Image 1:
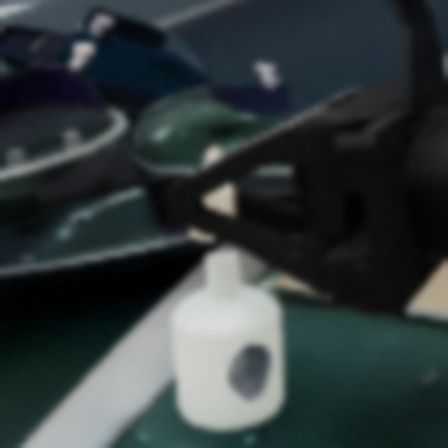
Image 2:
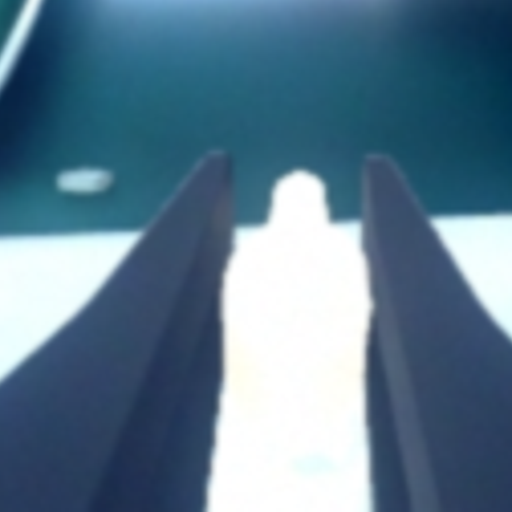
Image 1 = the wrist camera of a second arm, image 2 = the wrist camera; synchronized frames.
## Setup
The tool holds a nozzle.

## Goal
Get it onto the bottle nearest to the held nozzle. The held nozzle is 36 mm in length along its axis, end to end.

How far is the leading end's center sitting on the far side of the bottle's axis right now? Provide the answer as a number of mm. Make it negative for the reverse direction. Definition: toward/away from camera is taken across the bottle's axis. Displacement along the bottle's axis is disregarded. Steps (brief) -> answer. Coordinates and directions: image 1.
Image 1: leading end at [212, 232], bottle at [221, 257]
Image 2: leading end at [296, 364], bottle at [312, 431]
Let g be the gap along the axis, d the offset away from image 1's camera, and s the offset to the right in image 1
s ≈ -2.8 mm
In image 1 it looks 10.5 mm out along the axis: 0.92 g + 0.38 d = 10.5
In image 2 it looks -2.0 mm across the axis (right is positive): 0.89 d + 0.45 s = -2.0
Solving: g = 11.8 mm, d = -0.8 mm
=> -0.8

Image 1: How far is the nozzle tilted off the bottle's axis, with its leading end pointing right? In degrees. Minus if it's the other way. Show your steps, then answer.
Leading end at [212, 232]
30 mm back along its center line: [210, 163]
If it were straight, that would be at [207, 163]
The difference has a component of 3.5 px right
At about 2.66 px/mm, that's 3.5 / 2.66 = 1.3 mm
Its top leans asin(1.3 / 30) = 2° that way, so its leading end points left
=> -2

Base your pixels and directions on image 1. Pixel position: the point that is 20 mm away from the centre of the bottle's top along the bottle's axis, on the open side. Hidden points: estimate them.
[218, 212]

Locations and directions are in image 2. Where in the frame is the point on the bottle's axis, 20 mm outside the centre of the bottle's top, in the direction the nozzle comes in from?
[312, 344]

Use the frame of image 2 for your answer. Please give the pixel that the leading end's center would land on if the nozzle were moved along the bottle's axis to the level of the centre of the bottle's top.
[297, 413]

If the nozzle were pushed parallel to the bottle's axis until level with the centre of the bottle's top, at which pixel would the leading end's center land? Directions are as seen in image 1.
[214, 258]

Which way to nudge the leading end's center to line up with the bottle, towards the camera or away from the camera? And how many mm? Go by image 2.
Towards, 2.1 mm

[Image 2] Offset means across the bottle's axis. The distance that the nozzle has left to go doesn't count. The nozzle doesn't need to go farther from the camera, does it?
No, it doesn't.
